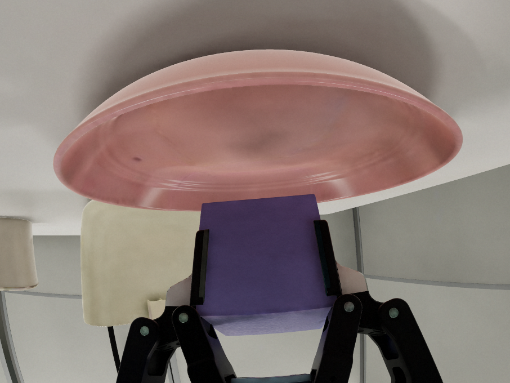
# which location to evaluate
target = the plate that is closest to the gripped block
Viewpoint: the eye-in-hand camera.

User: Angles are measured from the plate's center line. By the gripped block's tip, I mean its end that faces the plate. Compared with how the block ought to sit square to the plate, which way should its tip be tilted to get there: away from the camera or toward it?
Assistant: Toward it

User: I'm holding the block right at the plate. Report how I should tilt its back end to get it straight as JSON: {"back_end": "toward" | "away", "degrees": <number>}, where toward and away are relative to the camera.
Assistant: {"back_end": "away", "degrees": 29}

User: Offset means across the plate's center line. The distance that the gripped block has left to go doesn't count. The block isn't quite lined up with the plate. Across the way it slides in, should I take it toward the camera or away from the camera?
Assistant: toward

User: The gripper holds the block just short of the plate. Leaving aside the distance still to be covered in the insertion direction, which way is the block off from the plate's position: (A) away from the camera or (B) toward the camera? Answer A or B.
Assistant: A

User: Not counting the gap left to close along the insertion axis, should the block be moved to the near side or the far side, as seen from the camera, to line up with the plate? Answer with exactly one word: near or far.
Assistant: near
